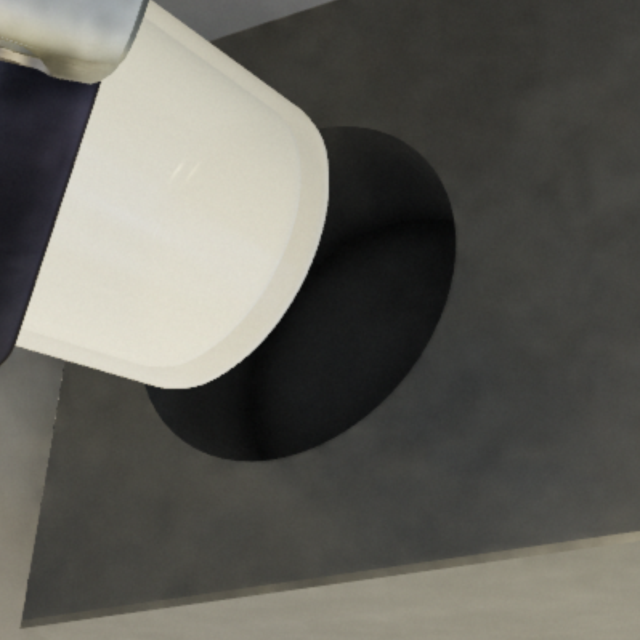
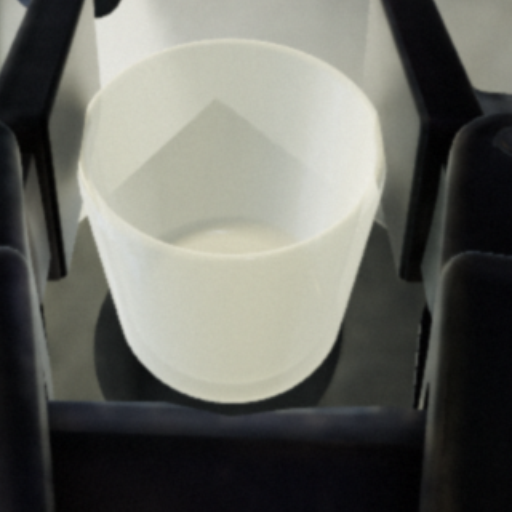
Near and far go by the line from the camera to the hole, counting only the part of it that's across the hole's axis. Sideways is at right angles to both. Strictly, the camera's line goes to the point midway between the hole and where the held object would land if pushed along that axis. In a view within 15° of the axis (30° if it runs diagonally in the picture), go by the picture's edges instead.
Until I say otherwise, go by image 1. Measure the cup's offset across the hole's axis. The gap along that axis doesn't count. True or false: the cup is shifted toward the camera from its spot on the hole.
False
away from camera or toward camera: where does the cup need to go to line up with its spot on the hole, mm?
toward camera, 4.1 mm
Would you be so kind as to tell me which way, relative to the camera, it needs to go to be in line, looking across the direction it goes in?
Toward the camera
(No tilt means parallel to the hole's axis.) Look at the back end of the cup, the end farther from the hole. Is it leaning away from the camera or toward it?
Away
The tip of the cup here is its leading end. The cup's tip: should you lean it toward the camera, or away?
away
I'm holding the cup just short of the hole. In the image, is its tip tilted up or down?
Up
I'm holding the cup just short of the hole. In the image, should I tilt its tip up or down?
Down
